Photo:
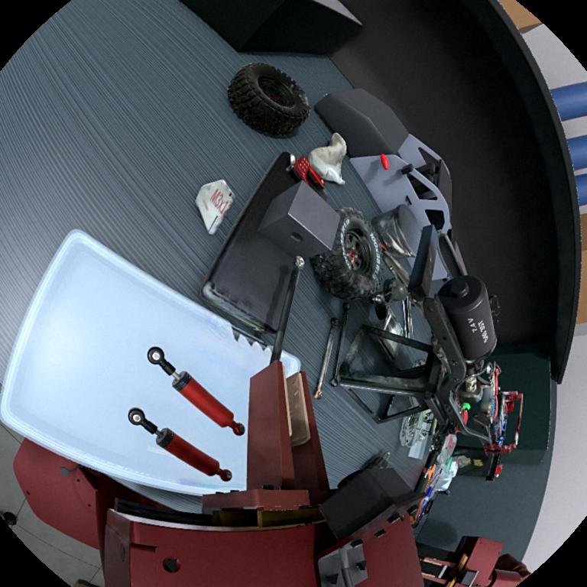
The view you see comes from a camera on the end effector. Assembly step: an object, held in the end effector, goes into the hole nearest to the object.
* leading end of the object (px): (299, 257)
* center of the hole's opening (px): (296, 237)
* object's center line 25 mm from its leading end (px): (292, 286)
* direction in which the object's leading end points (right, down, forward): [0.19, -0.85, 0.49]
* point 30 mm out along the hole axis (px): (284, 270)
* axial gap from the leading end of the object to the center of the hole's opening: 15.8 mm
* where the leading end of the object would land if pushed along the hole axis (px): (305, 240)
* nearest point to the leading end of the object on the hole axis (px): (290, 253)
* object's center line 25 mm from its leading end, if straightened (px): (289, 287)
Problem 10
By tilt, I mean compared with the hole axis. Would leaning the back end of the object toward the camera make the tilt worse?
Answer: Yes
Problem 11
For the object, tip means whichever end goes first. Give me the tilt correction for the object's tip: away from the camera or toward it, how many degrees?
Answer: Toward the camera, 6.6°
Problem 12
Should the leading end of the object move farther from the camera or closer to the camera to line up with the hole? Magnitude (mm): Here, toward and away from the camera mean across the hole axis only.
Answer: 1.2 mm closer
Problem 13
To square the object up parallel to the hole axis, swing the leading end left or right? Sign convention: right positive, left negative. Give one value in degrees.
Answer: 4.5
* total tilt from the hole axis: 8.0°
